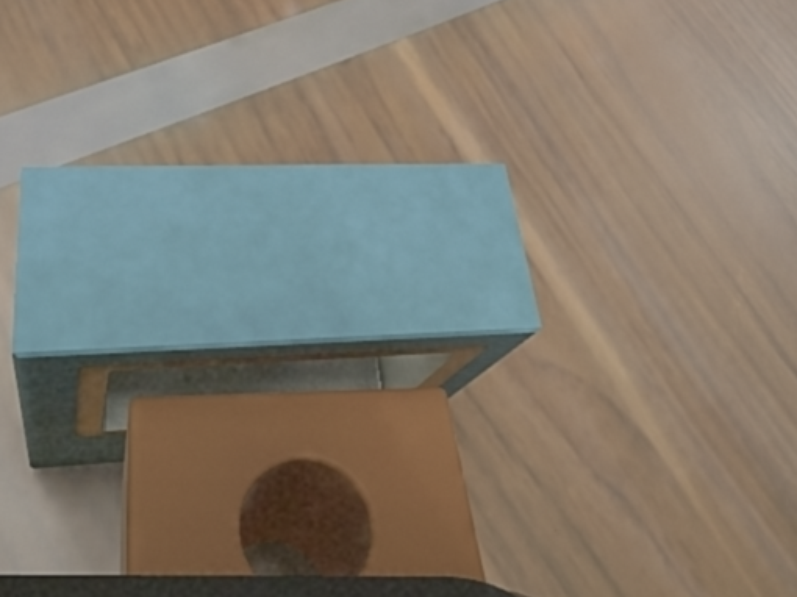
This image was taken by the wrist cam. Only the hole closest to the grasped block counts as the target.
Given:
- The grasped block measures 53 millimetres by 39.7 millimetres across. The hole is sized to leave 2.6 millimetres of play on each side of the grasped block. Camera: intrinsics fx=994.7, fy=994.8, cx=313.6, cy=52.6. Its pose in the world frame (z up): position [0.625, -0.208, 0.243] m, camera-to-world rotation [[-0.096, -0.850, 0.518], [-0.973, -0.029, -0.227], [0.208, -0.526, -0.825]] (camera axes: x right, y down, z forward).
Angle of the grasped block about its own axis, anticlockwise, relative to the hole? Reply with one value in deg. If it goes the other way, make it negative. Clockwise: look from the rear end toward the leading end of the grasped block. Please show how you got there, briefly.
Across its leading end, its midline runs from (124, 445) to (418, 433)
Matched to the hole, that would run from (125, 444) to (417, 434)
So it's rolled about 1° anticlockwise
Answer: 1
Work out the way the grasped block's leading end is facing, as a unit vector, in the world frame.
[0.98, -0.03, -0.20]
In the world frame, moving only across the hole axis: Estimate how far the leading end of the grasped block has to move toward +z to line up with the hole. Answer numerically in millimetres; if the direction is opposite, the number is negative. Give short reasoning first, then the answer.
Move to the right ≈ -0.9 mm, along [0.01, -0.98, 0.19]
Move further from the camera ≈ -0.6 mm, along [0.00, -0.19, -0.98]
z: -0.9 × 0.19 + -0.6 × -0.98 = 0.4 mm
Answer: 0.4
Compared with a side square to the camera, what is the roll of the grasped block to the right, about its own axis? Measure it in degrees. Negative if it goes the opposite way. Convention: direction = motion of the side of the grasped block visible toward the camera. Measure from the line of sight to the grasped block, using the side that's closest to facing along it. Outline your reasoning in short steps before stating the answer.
Across its leading end, its midline runs from (124, 445) to (418, 433)
Square to the camera, that would run from (126, 456) to (422, 422)
So it's rolled about 10° to the right
Answer: 10
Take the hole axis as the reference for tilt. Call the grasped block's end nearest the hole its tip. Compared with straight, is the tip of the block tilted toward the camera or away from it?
The tip is tilted 12° away from the camera.
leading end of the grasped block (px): (275, 439)
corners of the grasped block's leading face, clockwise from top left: (128, 395), (446, 384), (394, 474), (121, 488)
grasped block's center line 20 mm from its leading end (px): (286, 559)
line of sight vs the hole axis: 78°
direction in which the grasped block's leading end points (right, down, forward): [-0.11, -0.73, 0.68]
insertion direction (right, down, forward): [-0.11, -0.85, 0.52]
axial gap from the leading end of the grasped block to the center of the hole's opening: 7.7 mm
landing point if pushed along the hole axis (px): (272, 394)
